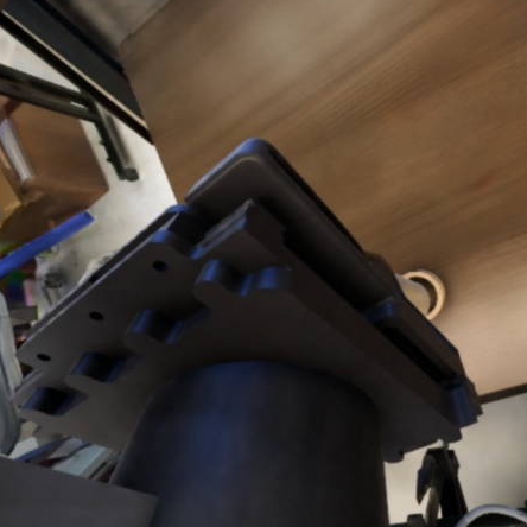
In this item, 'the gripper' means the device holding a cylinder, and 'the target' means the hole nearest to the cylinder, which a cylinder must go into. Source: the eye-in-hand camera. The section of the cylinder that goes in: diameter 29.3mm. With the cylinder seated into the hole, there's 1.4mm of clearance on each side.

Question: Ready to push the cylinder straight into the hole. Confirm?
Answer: Not yet. Tilt the cylinder's rear end 8° right and 15° down in the image, pivoting on its leading end. Then slide it straight in.
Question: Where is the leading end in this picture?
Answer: [410, 302]
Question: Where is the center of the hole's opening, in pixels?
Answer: [416, 297]
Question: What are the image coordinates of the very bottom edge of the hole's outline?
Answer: [416, 317]
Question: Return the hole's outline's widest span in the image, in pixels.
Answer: 42
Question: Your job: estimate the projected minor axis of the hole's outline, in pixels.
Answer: 40
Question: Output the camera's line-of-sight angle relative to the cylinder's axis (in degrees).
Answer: 21
